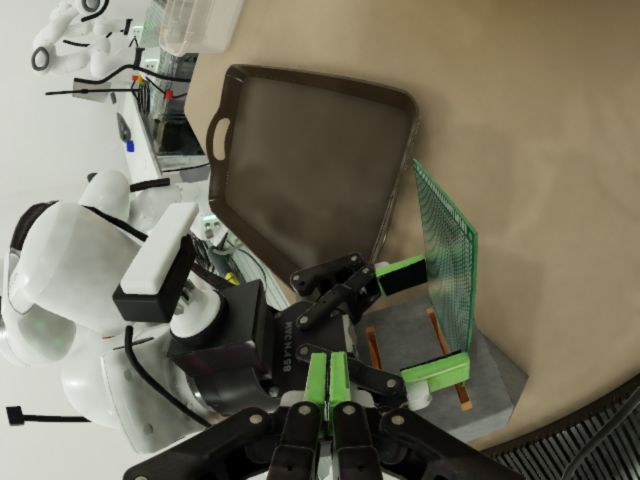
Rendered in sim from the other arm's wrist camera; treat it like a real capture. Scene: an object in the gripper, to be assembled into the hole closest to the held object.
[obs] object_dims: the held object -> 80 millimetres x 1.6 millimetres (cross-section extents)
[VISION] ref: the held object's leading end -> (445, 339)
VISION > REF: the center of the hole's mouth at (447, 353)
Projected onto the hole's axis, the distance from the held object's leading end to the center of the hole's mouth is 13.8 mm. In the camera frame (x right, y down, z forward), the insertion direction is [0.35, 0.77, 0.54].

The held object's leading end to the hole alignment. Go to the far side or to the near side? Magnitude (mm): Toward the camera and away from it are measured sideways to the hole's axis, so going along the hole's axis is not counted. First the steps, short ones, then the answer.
Leading end at (445, 339), hole at (447, 353)
Gap along the axis ≈ 13.8 mm
Pushed straight in, it lands at (446, 349)
Its miss has a component of 4.4 px to the far side
Scale that way ≈ 1.13 px/mm
Offset = 4.4 / 1.13 = 3.9 mm
=> Near side, 3.9 mm
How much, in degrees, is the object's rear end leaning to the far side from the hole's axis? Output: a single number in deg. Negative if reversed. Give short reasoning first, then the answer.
If it were straight, the object would be seen about 33° from end-on
It's seen about 35° from end-on
Its rear end leans 35 - 33 = 2° to the far side, so its leading end points to the near side
=> 2
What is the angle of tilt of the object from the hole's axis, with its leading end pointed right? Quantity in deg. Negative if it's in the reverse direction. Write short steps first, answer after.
Leading end at (445, 339)
50 mm back along its center line: (445, 291)
If it were straight, that would be at (440, 293)
The difference has a component of 5.3 px right
At about 1.64 px/mm, that's 5.3 / 1.64 = 3.2 mm
Its rear end leans asin(3.2 / 50) = 4° that way, so its leading end points left
=> -4
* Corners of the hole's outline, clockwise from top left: (428, 313), (435, 311), (469, 401), (461, 404)
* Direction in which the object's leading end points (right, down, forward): [0.28, 0.79, 0.54]
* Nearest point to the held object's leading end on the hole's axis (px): (446, 343)
